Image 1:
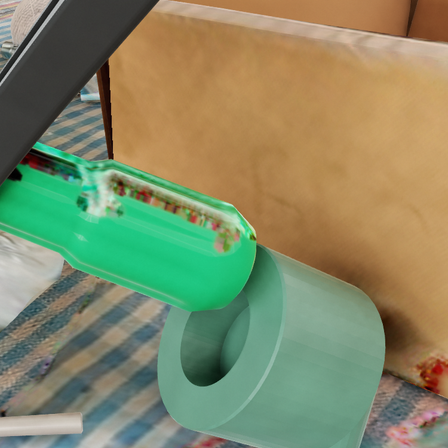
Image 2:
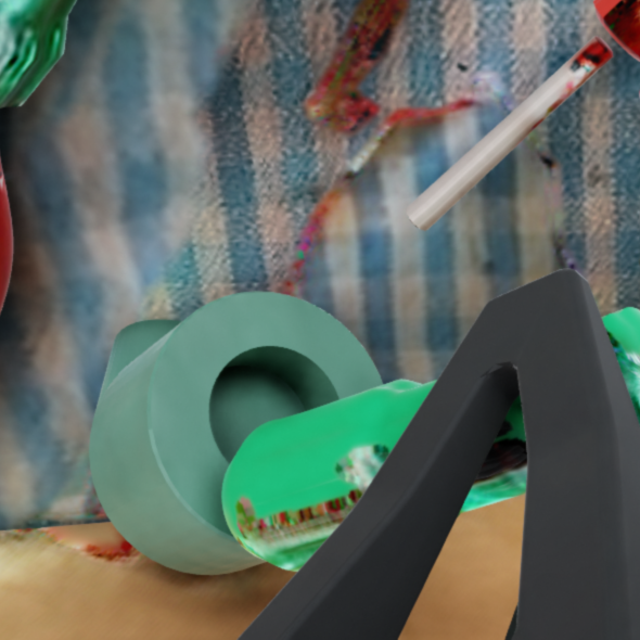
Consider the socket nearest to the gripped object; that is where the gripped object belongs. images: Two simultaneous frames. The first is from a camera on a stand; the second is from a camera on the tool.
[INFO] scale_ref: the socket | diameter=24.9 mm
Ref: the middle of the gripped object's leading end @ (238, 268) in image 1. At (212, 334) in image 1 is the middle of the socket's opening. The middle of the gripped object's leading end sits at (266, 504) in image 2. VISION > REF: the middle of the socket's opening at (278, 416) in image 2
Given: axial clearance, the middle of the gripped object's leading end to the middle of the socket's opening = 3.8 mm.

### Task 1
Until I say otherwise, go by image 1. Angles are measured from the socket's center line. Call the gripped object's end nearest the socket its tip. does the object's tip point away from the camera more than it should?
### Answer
no
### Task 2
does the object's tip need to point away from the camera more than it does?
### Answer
yes
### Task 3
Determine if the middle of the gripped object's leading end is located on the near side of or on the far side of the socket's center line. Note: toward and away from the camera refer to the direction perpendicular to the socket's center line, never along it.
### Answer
Near side
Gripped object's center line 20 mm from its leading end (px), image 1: (155, 238)
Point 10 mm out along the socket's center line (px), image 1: (178, 322)
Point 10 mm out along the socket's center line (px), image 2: (304, 401)
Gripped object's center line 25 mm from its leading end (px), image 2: (368, 469)
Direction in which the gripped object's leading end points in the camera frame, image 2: [-0.72, 0.31, 0.62]
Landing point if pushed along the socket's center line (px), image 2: (256, 508)
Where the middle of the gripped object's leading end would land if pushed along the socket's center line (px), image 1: (251, 274)
